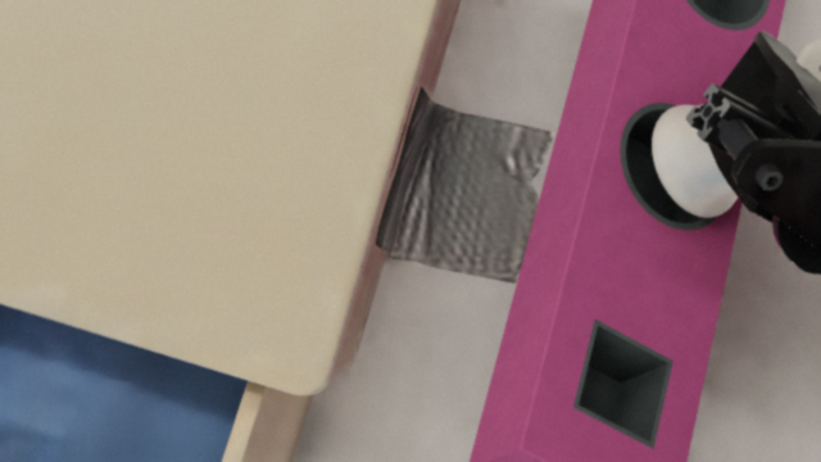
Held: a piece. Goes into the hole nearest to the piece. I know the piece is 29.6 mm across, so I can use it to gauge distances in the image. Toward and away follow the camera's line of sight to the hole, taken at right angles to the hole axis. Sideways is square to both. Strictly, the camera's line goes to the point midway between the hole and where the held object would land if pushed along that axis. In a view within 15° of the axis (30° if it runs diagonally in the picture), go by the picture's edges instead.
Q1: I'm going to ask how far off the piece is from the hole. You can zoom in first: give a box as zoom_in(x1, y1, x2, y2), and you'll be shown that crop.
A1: zoom_in(581, 30, 821, 270)
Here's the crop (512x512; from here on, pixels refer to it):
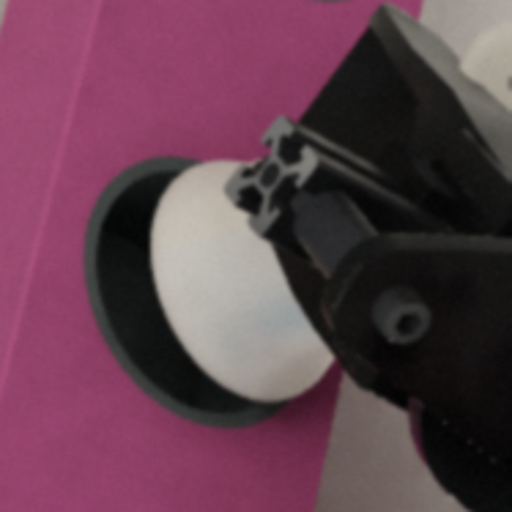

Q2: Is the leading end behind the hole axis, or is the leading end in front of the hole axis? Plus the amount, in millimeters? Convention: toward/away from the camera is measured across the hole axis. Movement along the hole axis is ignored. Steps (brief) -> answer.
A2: Leading end at x=238, y=283, hole at x=200, y=291
Gap along the axis ≈ 2.8 mm
Pushed straight in, it lands at x=223, y=291
Its miss has a component of 20.4 px away from the viewer
Scale that way ≈ 6.2 px/mm
Offset = 20.4 / 6.2 = 3.3 mm
So: 3.3 mm behind

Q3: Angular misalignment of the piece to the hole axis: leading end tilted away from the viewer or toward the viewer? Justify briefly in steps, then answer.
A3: Leading end at x=238, y=283
10 mm back along its center line: x=299, y=257
If it were straight, that would be at x=290, y=256
The difference has a component of 7.2 px away from the viewer
At about 6.21 px/mm, that's 7.2 / 6.21 = 1.2 mm
Its tail end leans asin(1.2 / 10) = 7° that way, so its leading end points toward the viewer
So: toward

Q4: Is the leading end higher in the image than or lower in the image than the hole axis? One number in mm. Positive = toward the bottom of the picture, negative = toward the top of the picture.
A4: 1.3

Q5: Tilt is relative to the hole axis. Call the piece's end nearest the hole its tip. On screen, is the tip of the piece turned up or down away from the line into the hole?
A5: up

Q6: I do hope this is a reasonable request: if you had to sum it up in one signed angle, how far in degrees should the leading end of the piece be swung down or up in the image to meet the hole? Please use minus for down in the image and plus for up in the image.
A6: -3°
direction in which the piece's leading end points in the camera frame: [-0.61, 0.29, 0.74]
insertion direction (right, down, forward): [-0.51, 0.30, 0.81]
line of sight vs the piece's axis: 50 deg
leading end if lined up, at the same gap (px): x=215, y=283
